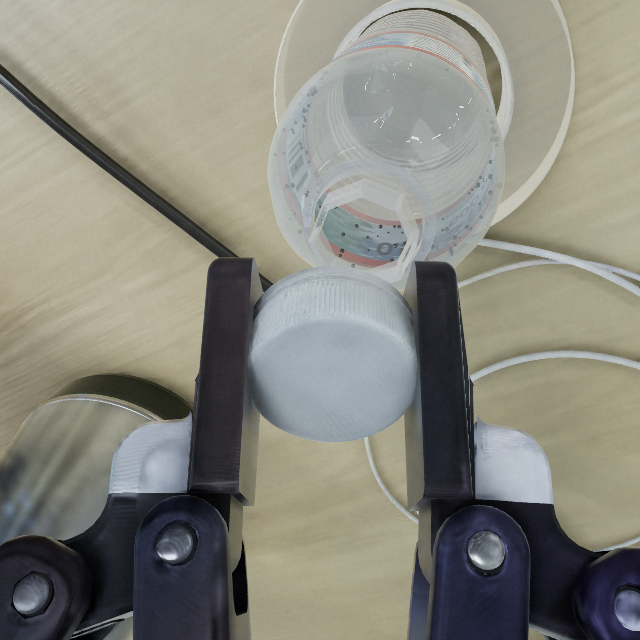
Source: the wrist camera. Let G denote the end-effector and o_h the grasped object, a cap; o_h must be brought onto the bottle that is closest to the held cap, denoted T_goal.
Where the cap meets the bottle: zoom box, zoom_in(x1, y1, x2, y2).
zoom_in(170, 140, 550, 520)
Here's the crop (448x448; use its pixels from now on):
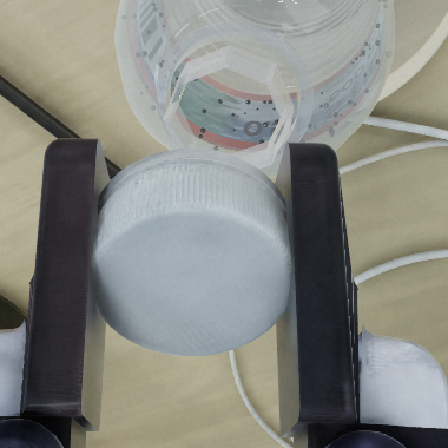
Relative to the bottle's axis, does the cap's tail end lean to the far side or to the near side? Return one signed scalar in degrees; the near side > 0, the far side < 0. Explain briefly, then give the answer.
Leading end at [190, 231]
10 mm back along its center line: [190, 278]
If it were straight, that would be at [178, 270]
The difference has a component of 4.6 px to the far side
At about 6.07 px/mm, that's 4.6 / 6.07 = 0.8 mm
Its tail end leans asin(0.8 / 10) = 5° that way, so its leading end points to the near side
So: -5
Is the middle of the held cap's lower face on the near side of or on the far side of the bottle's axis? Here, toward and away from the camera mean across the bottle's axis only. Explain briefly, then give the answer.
Leading end at [190, 231], bottle at [225, 122]
Gap along the axis ≈ 34.6 mm
Pushed straight on, it lands at [222, 133]
Its miss has a component of 12.1 px to the far side
Scale that way ≈ 5.02 px/mm
Offset = 12.1 / 5.02 = 2.4 mm
So: Far side
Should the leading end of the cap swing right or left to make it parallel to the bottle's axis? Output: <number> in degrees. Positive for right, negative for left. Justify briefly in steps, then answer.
Leading end at [190, 231]
10 mm back along its center line: [190, 278]
If it were straight, that would be at [178, 270]
The difference has a component of 14.4 px right
At about 7.52 px/mm, that's 14.4 / 7.52 = 1.9 mm
Its tail end leans asin(1.9 / 10) = 11° that way, so its leading end points left
So: 11
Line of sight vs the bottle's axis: 24°
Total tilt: 12°
